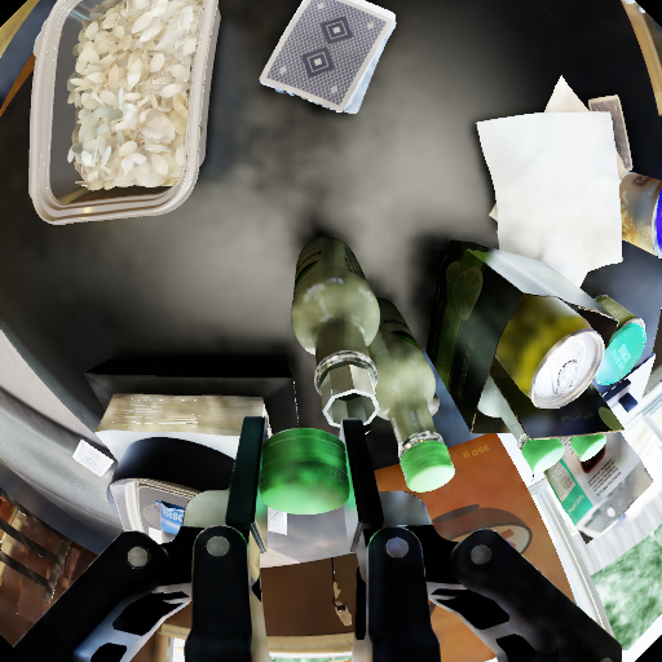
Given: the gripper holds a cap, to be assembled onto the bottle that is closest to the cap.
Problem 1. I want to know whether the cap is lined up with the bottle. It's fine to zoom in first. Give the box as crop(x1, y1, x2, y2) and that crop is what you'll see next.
crop(180, 330, 410, 560)
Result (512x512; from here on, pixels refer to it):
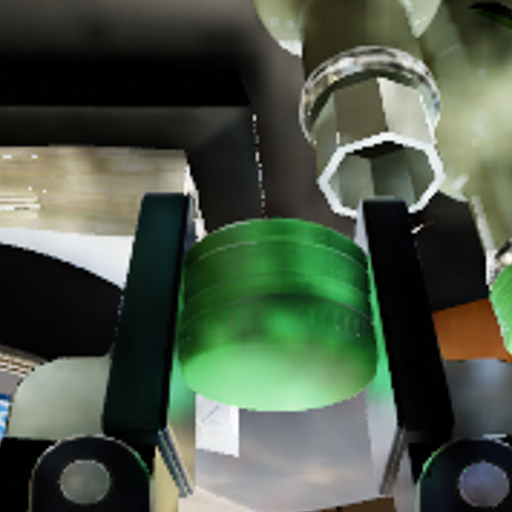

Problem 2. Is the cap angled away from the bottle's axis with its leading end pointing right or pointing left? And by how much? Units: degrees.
Right, 1°

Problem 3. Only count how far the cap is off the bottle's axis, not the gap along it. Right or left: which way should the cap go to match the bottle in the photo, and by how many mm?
Right, 16.8 mm

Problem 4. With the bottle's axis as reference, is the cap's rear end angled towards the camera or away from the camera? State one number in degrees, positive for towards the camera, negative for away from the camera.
-5

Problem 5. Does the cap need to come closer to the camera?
No.

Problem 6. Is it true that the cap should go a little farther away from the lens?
Yes
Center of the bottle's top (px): [382, 179]
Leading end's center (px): [276, 266]
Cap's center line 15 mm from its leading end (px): [277, 365]
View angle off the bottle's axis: 46°
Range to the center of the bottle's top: 11.1 cm
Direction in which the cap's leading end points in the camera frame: [-0.06, -0.59, 0.81]
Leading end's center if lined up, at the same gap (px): [398, 274]
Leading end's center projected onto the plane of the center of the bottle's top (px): [275, 169]
